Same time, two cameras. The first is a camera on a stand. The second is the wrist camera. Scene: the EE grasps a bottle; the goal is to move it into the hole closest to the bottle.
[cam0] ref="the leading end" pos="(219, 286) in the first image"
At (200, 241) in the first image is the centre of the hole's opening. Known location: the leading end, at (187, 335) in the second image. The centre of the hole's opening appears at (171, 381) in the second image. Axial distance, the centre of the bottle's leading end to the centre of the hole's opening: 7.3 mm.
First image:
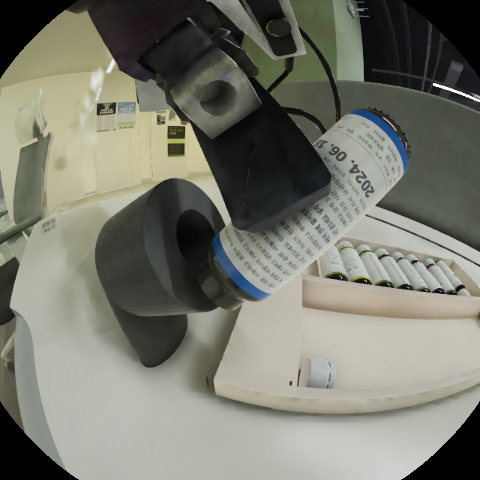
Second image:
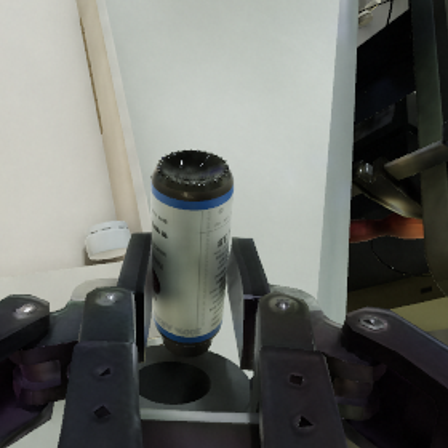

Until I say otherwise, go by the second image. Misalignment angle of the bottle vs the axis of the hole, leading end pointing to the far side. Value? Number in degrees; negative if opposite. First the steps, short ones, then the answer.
If it were straight, the bottle would be seen about 65° from end-on
It's seen about 40° from end-on
Its back end leans 65 - 40 = 25° to the near side, so its leading end points to the far side
So: 25
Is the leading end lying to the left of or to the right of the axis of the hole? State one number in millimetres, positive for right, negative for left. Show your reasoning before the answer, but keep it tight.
Leading end at (187, 335), hole at (171, 381)
Gap along the axis ≈ 7.3 mm
Pushed straight in, it lands at (186, 355)
Its miss has a component of 14.6 px right
Scale that way ≈ 2.94 px/mm
Offset = 14.6 / 2.94 = 5.0 mm
So: 5.0
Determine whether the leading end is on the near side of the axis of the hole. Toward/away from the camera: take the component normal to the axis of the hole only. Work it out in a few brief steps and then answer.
The second image: leading end at (187, 335), hole at (171, 381)
The first image: leading end at (219, 286), hole at (200, 241)
Let g be the gap along the axis, d the offset away from the second image's camera, and s the offset to the right in the second image
s ≈ 5.0 mm
In the second image it looks 14.8 mm out along the axis: 0.87 g + 0.49 d - 0.01 s = 14.8
In the first image it looks 15.5 mm across the axis (down is positive): 0.97 d - 0.25 s = 15.5
Solving: g = 7.3 mm, d = 17.3 mm
So: no
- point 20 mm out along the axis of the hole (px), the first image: (248, 225)
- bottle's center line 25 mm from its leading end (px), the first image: (278, 234)
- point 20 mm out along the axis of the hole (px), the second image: (172, 321)
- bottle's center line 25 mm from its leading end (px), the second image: (188, 283)
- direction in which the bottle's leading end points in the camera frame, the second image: [0.00, 0.87, 0.49]
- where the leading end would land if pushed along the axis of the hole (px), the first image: (201, 289)
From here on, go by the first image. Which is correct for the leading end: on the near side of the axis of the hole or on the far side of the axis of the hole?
near side
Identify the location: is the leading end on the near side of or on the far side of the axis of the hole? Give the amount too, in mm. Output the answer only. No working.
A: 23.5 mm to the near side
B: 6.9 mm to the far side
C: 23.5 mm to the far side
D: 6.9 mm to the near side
D
